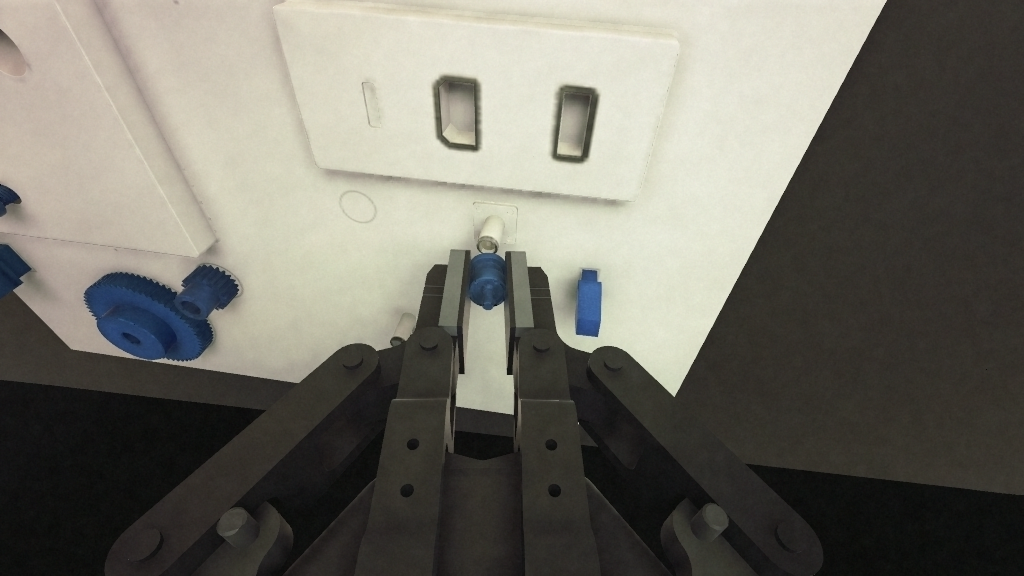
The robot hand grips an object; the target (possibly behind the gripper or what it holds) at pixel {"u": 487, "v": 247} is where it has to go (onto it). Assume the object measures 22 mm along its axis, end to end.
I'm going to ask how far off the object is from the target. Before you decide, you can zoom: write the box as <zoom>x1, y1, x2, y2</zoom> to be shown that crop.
<zoom>440, 220, 540, 320</zoom>
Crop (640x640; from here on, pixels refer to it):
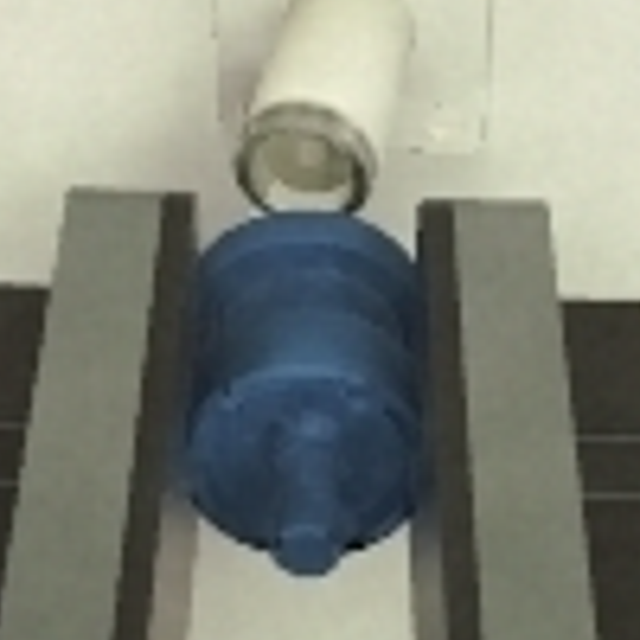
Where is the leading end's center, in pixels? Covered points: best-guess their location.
[306, 303]
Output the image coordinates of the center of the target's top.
[301, 175]
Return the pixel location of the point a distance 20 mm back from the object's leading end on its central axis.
[303, 532]
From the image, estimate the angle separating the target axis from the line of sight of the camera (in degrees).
38 degrees
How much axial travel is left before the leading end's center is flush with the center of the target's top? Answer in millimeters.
7.4 mm
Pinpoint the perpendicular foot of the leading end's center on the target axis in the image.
[278, 253]
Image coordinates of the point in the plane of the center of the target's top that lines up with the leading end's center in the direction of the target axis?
[328, 224]
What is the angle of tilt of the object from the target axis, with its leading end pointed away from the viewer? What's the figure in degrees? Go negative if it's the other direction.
6
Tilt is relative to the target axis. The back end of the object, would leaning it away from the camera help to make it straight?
Yes
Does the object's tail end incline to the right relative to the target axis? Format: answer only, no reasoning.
Yes
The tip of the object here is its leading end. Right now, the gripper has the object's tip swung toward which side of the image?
Left
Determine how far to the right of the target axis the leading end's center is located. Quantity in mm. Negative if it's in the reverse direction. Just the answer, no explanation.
2.3
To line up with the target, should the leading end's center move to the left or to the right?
Left
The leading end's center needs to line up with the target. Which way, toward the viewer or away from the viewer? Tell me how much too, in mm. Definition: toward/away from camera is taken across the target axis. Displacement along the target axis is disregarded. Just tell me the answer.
Toward, 3.0 mm
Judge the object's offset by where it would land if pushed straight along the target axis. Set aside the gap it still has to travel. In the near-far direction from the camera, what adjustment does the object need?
Move it nearer the camera.
